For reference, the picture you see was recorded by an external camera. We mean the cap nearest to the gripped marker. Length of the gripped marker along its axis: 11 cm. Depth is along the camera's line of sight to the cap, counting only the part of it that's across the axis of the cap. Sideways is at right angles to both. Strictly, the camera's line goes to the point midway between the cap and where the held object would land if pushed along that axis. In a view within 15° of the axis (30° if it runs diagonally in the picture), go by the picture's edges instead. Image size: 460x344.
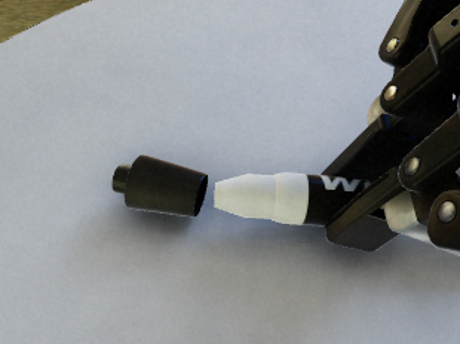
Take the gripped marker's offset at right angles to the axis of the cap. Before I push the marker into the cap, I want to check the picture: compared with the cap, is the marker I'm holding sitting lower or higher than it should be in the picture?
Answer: higher
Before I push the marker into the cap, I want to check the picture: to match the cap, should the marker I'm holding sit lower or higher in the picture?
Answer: lower
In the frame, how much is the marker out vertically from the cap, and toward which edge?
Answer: 1 mm, toward the top edge
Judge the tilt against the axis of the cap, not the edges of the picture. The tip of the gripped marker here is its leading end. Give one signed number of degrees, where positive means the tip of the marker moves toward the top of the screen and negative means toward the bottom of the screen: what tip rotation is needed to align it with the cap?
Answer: 13
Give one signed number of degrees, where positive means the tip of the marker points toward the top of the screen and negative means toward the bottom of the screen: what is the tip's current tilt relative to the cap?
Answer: -13
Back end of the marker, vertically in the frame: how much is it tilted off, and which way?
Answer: 13°, up
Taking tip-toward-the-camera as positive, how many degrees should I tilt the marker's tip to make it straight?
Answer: -10 degrees
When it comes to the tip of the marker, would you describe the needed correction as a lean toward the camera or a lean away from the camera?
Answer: Away
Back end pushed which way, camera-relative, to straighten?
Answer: Toward the camera.
